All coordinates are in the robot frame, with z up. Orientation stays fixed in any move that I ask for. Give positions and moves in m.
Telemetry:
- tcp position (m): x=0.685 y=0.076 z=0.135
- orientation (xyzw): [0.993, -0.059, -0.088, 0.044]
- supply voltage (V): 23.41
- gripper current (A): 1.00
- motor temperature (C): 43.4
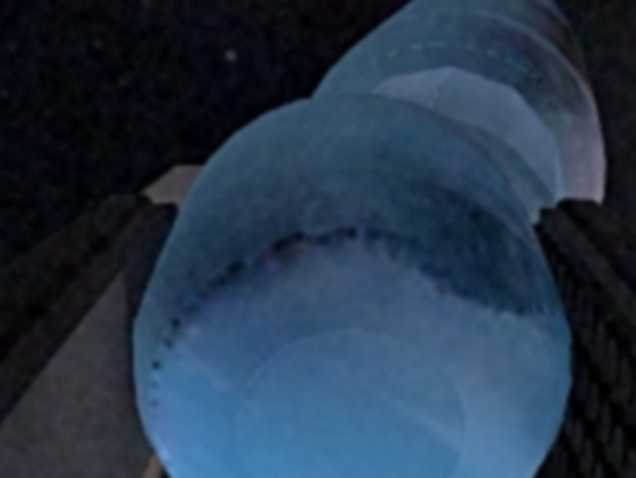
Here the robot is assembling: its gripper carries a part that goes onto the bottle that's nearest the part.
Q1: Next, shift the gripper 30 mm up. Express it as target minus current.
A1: x=0.000 y=0.000 z=0.030
